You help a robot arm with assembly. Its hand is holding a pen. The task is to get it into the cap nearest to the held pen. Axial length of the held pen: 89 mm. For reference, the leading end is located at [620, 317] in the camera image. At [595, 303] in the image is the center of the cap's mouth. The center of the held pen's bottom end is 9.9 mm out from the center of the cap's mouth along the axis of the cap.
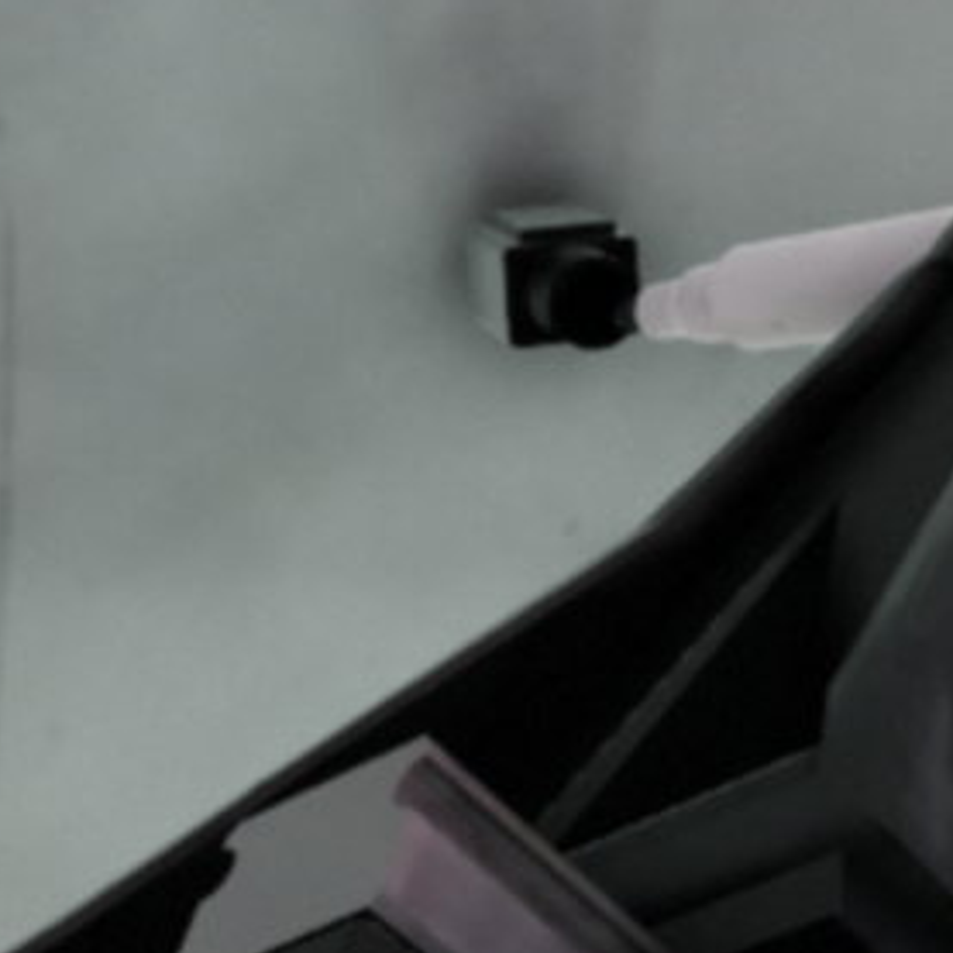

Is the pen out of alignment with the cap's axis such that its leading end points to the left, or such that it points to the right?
Left

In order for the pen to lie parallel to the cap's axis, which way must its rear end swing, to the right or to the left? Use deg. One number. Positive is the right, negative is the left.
-24.6

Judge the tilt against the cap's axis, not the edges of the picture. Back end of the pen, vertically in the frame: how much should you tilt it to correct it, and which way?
10.7°, down

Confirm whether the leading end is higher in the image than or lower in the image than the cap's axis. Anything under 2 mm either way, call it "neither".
neither

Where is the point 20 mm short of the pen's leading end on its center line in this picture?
[762, 295]

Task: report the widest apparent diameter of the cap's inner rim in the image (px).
77

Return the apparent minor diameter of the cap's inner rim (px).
73

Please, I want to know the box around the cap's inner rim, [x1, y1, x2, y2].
[557, 265, 633, 341]

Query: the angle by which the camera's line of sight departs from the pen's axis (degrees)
37.6

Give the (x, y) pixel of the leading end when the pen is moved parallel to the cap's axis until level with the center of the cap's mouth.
[597, 304]
